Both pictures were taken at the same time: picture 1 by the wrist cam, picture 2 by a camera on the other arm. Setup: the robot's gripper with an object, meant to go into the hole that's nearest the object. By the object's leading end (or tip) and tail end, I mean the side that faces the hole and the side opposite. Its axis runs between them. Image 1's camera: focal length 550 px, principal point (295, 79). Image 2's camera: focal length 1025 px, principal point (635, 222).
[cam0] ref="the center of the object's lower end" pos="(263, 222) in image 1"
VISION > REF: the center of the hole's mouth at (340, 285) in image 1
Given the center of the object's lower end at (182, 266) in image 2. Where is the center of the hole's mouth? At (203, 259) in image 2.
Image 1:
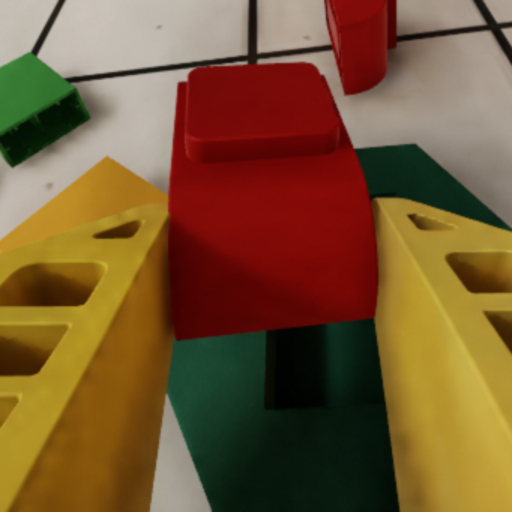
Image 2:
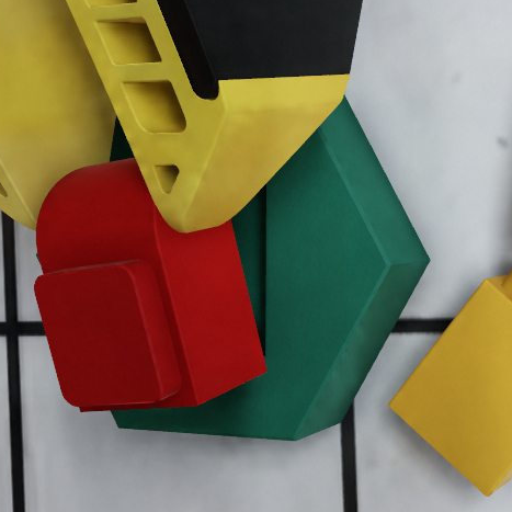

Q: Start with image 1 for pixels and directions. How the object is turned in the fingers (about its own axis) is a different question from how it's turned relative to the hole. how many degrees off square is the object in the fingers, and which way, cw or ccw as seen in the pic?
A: 6° ccw

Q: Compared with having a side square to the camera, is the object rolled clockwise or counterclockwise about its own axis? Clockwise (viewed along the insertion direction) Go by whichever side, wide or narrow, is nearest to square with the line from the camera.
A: Counterclockwise
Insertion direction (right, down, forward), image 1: [0.11, 0.77, 0.63]
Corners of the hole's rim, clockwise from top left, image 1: (270, 202), (397, 192), (438, 400), (264, 410)
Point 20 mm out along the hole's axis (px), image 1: (334, 232)
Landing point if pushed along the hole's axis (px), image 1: (280, 290)

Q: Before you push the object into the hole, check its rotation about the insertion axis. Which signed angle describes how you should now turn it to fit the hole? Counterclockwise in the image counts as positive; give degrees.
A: -8°

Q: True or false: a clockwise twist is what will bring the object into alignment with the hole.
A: True
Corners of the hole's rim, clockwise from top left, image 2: (143, 155), (266, 156), (265, 366), (143, 360)
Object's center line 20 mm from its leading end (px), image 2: (102, 291)

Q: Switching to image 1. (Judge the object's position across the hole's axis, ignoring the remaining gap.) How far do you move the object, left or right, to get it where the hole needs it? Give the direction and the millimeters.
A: 13 mm right
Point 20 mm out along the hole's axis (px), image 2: (144, 264)
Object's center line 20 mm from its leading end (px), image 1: (262, 137)
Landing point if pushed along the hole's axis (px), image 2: (254, 260)

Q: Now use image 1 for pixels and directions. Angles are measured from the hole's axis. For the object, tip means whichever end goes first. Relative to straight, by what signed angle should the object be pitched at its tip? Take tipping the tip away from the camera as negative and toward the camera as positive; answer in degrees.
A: -10°

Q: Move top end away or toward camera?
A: toward

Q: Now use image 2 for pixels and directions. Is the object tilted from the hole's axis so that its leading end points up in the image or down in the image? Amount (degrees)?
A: Up, 10°

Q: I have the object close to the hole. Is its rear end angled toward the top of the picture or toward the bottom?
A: Bottom

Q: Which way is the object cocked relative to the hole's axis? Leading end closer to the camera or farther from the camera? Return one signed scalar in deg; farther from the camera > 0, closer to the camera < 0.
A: -9

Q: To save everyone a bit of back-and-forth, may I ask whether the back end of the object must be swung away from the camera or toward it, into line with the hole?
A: Toward
